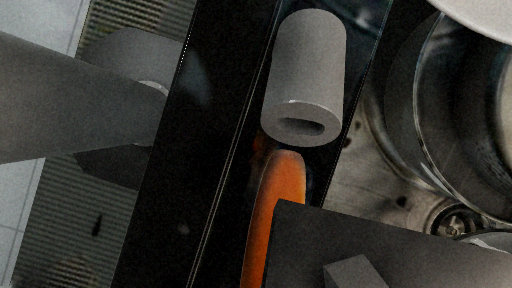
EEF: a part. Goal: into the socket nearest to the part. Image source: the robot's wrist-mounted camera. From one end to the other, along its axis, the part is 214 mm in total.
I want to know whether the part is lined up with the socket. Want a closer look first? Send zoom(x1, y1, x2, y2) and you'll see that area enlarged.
zoom(220, 90, 330, 200)
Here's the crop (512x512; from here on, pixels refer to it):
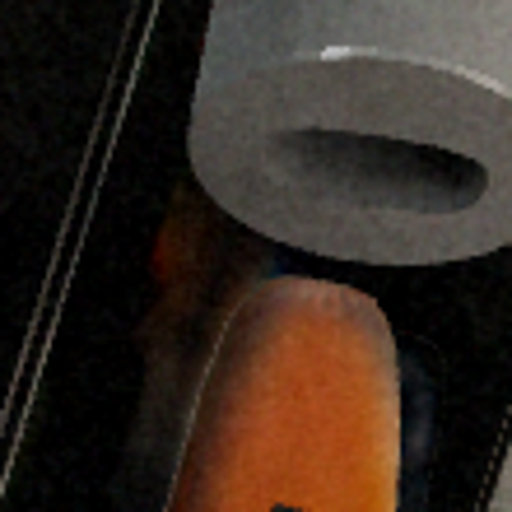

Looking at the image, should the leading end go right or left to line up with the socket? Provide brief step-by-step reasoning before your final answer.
Leading end at (317, 287), socket at (371, 172)
Gap along the axis ≈ 10.9 mm
Pushed straight in, it lands at (334, 167)
Its miss has a component of 37.2 px left
Scale that way ≈ 12.73 px/mm
Offset = 37.2 / 12.73 = 2.9 mm
Final answer: Right

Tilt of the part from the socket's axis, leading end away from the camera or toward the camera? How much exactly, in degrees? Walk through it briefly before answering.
If it were straight, the part would be seen about 62° from end-on
It's seen about 75° from end-on
Its tail end leans 75 - 62 = 13° away from the camera, so its leading end points toward the camera
Final answer: Toward, 13 degrees
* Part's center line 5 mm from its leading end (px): (308, 351)
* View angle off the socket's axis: 57 degrees
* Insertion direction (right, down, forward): [0.17, -0.86, 0.48]
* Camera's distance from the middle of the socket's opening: 11.4 cm
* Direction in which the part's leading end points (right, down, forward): [0.17, -0.95, 0.26]
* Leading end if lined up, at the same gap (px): (356, 293)
